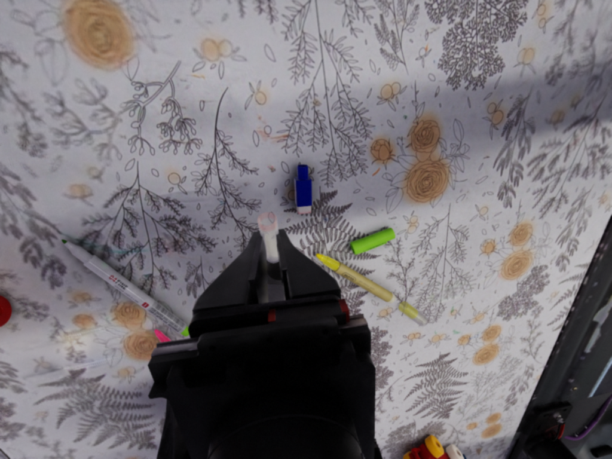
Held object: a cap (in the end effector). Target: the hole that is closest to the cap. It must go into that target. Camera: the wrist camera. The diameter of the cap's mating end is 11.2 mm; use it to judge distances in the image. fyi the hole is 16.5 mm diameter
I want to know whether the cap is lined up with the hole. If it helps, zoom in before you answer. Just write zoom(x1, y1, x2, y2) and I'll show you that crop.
zoom(210, 200, 310, 300)
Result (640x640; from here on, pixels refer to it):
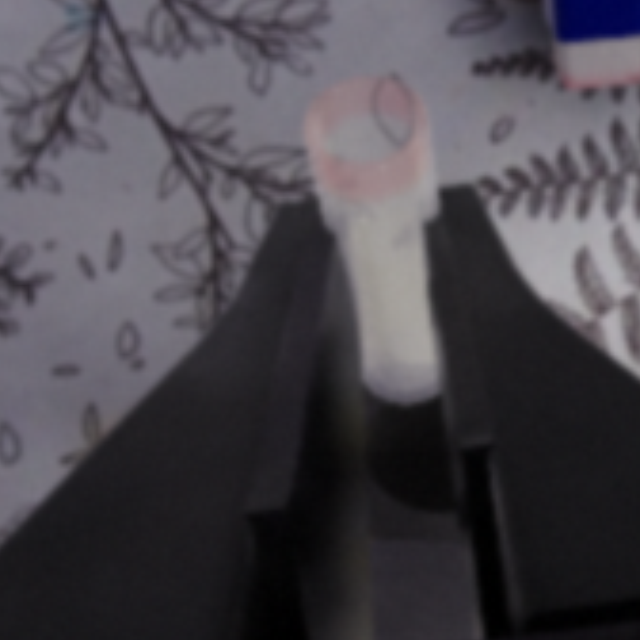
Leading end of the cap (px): (409, 361)
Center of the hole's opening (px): (437, 449)
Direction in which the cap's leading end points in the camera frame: [0.01, 0.61, 0.79]
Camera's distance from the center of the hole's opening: 20.7 cm
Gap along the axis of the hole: 8 mm
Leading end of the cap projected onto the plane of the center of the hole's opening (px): (402, 402)
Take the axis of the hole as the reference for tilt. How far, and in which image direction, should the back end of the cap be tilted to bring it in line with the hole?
10.6° to the right
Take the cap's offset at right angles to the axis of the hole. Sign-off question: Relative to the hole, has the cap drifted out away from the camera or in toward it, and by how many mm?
Out away from the camera, 6 mm
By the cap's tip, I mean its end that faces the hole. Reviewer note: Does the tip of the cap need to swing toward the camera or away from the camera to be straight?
The tip needs to swing 7.4° toward the camera.
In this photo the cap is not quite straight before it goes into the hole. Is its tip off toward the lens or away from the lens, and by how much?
Away from the lens, 7.4°
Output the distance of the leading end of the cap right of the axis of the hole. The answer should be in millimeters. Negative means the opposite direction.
-5
